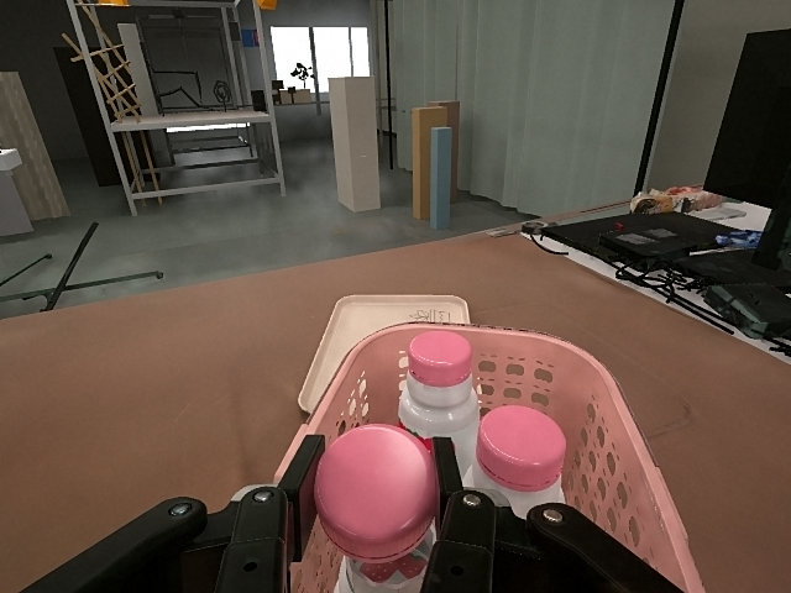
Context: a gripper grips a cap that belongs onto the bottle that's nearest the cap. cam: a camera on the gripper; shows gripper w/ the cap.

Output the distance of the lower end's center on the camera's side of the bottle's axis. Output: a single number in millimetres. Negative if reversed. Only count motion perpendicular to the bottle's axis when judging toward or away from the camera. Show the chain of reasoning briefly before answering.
Lower end at [377, 498], bottle at [390, 540]
Gap along the axis ≈ 24.0 mm
Pushed straight on, it lands at [380, 543]
Its miss has a component of 1.8 px nearer to the camera
Scale that way ≈ 2.58 px/mm
Offset = 1.8 / 2.58 = 0.7 mm
=> 0.7
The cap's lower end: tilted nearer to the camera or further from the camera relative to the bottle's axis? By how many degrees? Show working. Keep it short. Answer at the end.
If it were straight, the cap would be seen about 39° from end-on
It's seen about 25° from end-on
Its top leans 39 - 25 = 14° nearer to the camera, so its lower end points further from the camera
=> 14° further
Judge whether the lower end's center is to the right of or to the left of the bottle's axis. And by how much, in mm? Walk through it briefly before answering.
Lower end at [377, 498], bottle at [390, 540]
Gap along the axis ≈ 24.0 mm
Pushed straight on, it lands at [380, 543]
Its miss has a component of 10.8 px to the left
Scale that way ≈ 2.73 px/mm
Offset = 10.8 / 2.73 = 4.0 mm
=> 4.0 mm left
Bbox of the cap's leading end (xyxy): [318, 445, 435, 563]
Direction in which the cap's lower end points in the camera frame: [0.01, 0.76, 0.65]
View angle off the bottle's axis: 34°
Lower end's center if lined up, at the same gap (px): [388, 495]
